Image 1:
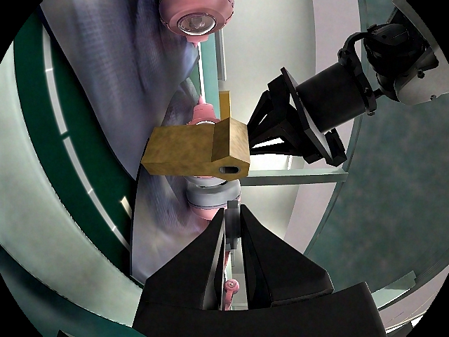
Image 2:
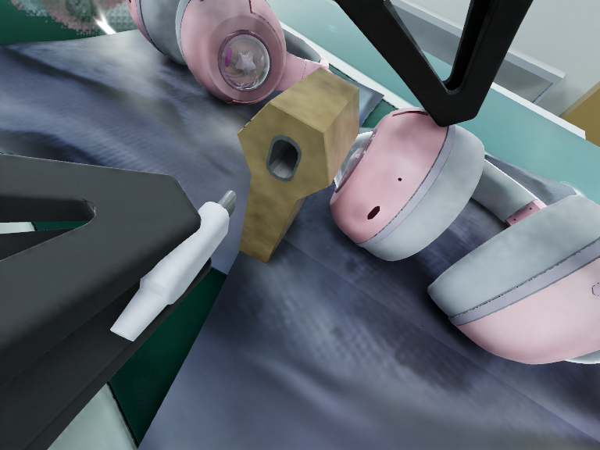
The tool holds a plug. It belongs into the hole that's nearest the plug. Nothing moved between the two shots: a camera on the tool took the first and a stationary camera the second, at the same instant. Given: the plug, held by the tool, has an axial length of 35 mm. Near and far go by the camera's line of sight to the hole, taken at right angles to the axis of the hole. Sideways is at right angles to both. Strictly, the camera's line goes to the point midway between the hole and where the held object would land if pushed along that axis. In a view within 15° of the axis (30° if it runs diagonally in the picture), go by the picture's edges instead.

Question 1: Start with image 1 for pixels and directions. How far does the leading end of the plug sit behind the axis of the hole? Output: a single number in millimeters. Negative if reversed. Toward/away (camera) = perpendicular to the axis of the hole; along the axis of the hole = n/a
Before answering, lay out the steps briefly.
Image 1: leading end at (232, 200), hole at (229, 170)
Image 2: leading end at (231, 201), hole at (282, 160)
Let g be the gap along the axis, d the offset away from image 1's camera, and s the offset to the right in image 1
s ≈ 2.6 mm
In image 1 it looks 22.2 mm out along the axis: 0.82 g + 0.57 d - 0.01 s = 22.2
In image 2 it looks -2.7 mm across the axis (right is positive): 0.94 d - 0.34 s = -2.7
Solving: g = 28.4 mm, d = -1.9 mm
=> -1.9
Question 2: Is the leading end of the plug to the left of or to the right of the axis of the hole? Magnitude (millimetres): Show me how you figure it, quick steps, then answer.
Leading end at (232, 200), hole at (229, 170)
Gap along the axis ≈ 28.3 mm
Pushed straight in, it lands at (232, 168)
Its miss has a component of 3.2 px to the right
Scale that way ≈ 1.23 px/mm
Offset = 3.2 / 1.23 = 2.6 mm
=> Right, 2.6 mm
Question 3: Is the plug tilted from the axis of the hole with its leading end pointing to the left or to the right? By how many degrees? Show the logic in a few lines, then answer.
Leading end at (232, 200)
30 mm back along its center line: (233, 242)
If it were straight, that would be at (232, 242)
The difference has a component of 1.1 px to the right
At about 1.52 px/mm, that's 1.1 / 1.52 = 0.7 mm
Its rear end leans asin(0.7 / 30) = 1° that way, so its leading end points to the left
=> Left, 1 degree
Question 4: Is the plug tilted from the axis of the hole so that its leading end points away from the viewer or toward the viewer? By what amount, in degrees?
Toward, 5 degrees
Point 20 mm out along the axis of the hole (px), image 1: (229, 191)
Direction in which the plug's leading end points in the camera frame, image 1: [0.00, -0.86, 0.51]
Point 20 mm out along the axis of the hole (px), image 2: (252, 193)
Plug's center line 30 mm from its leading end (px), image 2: (143, 309)
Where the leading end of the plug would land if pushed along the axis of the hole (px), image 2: (279, 151)
